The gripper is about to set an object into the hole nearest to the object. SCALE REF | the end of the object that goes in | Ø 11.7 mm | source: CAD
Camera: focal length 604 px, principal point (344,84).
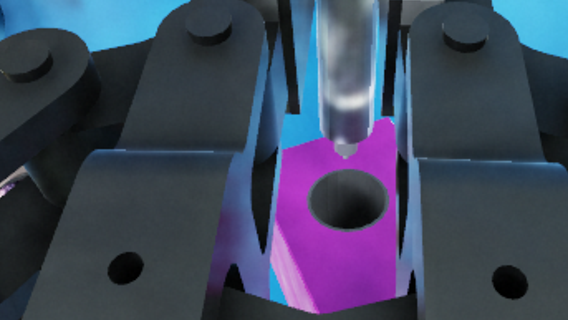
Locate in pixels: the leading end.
(345,158)

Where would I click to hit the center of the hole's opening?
(348,198)

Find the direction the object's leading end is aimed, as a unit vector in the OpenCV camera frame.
[0.00, 0.78, 0.63]

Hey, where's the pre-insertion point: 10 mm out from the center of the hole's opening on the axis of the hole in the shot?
(347,167)

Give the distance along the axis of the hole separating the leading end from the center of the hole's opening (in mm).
5.0 mm

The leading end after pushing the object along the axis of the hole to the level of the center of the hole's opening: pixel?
(346,173)

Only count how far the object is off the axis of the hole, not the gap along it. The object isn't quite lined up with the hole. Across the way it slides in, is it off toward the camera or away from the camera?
away

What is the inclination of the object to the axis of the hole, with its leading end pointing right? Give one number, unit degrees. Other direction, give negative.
-1

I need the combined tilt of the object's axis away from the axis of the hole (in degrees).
1°
